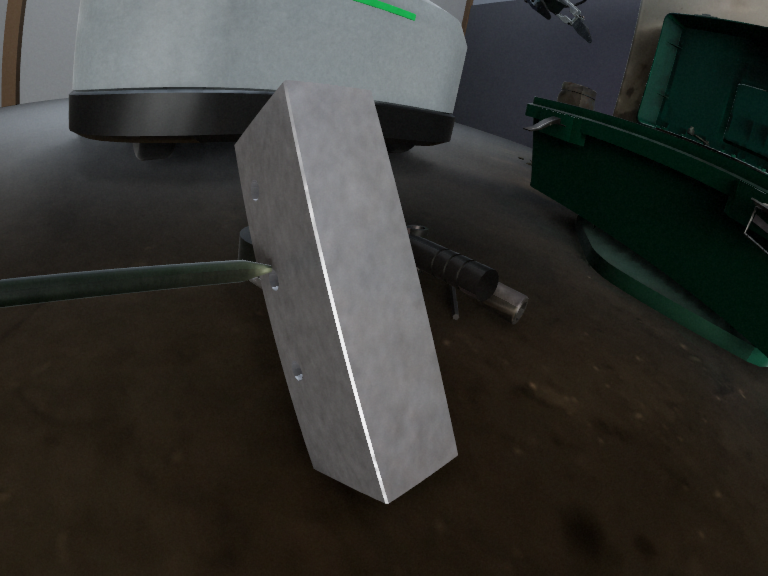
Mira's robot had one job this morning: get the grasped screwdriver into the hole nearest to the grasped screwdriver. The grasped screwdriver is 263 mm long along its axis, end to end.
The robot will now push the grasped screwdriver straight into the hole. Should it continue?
Not yet. Swing the grasped screwdriver's back end 6° toward the bottom of the picture and 8° to the far side, pivoting on its leading end. Move the grasped screwdriver 3.3 mm toward the bottom of the picture and 5.4 mm to the far side. Then push it straight in.
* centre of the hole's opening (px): (273, 279)
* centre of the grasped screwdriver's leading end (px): (270, 268)
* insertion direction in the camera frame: [0.75, -0.20, 0.64]
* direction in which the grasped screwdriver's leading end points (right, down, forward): [0.67, -0.09, 0.74]
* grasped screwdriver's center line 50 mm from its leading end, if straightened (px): (92, 307)
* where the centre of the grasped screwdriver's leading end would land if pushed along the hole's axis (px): (279, 267)
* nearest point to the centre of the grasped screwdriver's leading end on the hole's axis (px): (265, 281)
